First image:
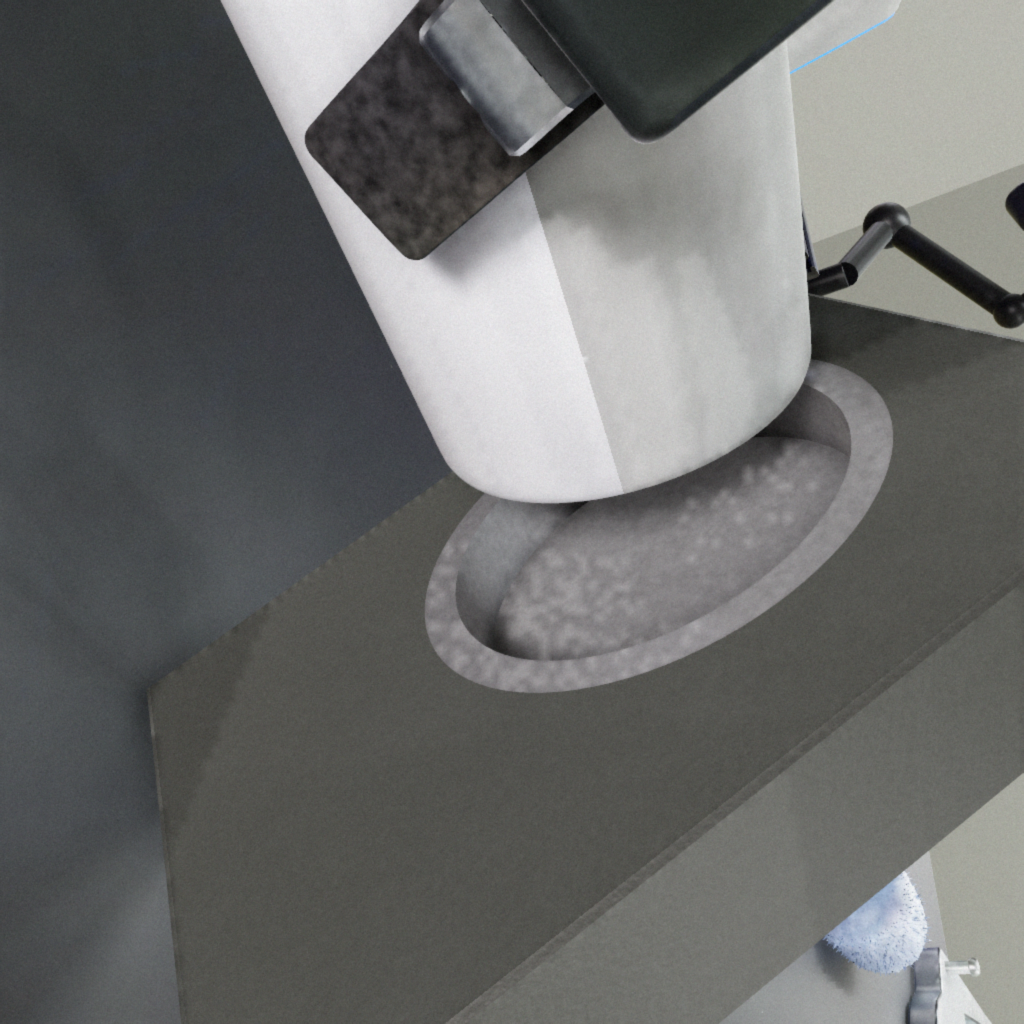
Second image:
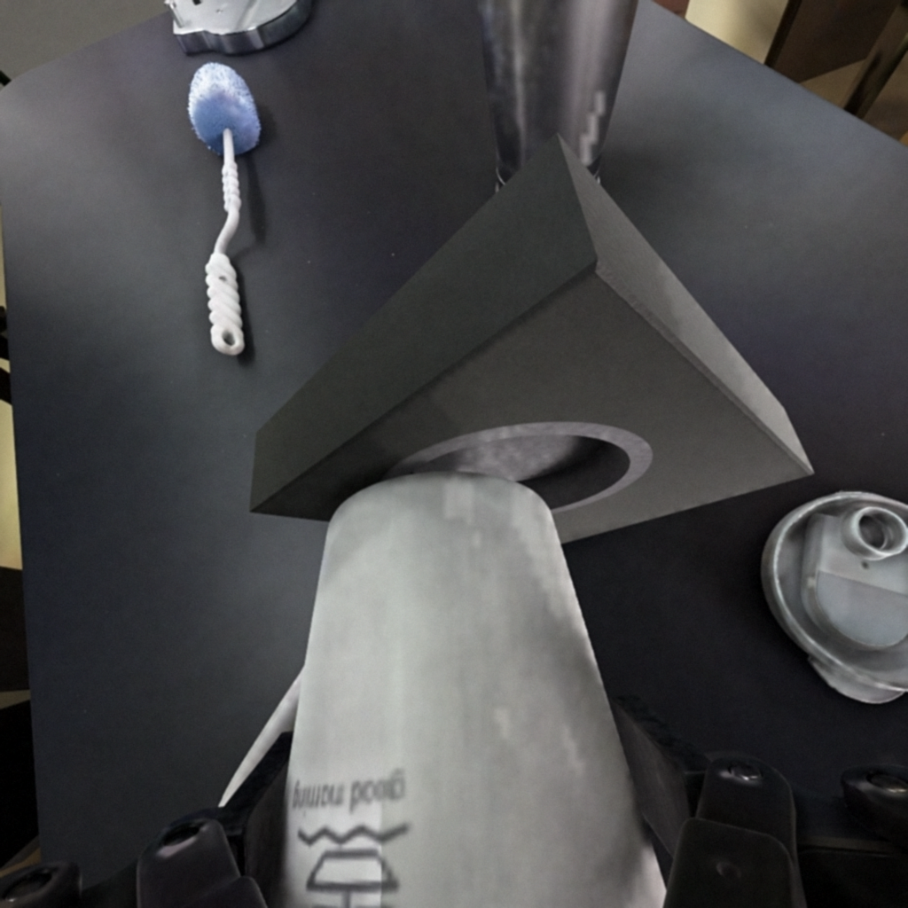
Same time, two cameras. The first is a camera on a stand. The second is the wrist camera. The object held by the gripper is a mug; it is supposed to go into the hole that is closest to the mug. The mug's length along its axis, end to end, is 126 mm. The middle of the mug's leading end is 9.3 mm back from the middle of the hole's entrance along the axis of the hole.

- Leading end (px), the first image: (620, 393)
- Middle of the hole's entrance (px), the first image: (639, 504)
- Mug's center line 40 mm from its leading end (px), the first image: (563, 197)
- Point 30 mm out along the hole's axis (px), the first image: (563, 366)
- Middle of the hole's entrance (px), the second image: (513, 486)
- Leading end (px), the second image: (442, 527)
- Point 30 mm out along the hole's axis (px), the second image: (529, 581)
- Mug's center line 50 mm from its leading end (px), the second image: (455, 700)
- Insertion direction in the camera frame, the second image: [-0.10, -0.91, 0.41]
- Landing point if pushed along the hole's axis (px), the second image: (439, 500)
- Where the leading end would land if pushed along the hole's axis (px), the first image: (640, 431)
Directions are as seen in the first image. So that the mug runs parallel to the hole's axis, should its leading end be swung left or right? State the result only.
Right
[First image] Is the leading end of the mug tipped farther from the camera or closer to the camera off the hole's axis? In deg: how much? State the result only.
Farther, 5°
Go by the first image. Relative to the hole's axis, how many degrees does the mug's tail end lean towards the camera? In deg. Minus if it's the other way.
5
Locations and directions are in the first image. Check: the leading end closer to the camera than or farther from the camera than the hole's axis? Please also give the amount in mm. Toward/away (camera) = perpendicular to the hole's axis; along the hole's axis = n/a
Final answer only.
Farther, 24.2 mm
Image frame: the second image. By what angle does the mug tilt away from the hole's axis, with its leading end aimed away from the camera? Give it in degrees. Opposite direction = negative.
11
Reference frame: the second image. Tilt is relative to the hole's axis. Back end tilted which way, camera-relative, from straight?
Toward the camera.
